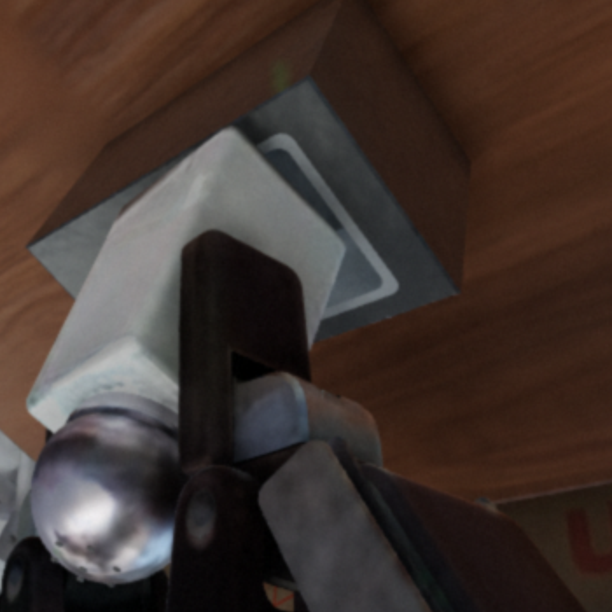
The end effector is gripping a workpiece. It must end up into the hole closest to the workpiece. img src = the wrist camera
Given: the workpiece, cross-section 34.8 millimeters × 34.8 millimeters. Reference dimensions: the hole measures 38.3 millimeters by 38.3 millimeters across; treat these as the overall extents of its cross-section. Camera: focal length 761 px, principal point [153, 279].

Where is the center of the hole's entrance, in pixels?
[261, 252]
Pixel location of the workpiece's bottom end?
[231, 224]
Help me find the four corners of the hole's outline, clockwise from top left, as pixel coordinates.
[143, 221], [282, 144], [387, 285], [244, 339]
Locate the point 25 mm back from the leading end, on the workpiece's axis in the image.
[197, 302]
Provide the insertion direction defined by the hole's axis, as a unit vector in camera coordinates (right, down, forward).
[0.34, -0.61, 0.71]
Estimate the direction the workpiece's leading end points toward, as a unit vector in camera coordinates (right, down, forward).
[0.32, -0.63, 0.71]
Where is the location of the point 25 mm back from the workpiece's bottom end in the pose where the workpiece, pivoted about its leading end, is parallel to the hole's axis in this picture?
[195, 300]
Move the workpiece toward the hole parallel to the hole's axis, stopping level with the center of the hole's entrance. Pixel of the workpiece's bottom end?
[236, 213]
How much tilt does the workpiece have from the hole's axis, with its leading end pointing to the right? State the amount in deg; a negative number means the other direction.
-1.2
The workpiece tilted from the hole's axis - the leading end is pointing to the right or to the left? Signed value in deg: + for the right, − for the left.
-1.2
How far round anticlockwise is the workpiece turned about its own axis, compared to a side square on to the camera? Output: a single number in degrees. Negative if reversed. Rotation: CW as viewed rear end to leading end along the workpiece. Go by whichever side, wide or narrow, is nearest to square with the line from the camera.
-27.9
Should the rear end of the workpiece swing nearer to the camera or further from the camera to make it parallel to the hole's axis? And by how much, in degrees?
0.8 degrees nearer
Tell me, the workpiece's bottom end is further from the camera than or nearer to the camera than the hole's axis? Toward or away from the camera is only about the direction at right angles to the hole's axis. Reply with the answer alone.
nearer
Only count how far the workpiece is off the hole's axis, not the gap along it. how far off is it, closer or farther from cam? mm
closer, 7 mm
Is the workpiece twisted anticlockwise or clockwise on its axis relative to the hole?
anticlockwise
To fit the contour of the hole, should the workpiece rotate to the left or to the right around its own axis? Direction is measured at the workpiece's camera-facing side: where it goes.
right
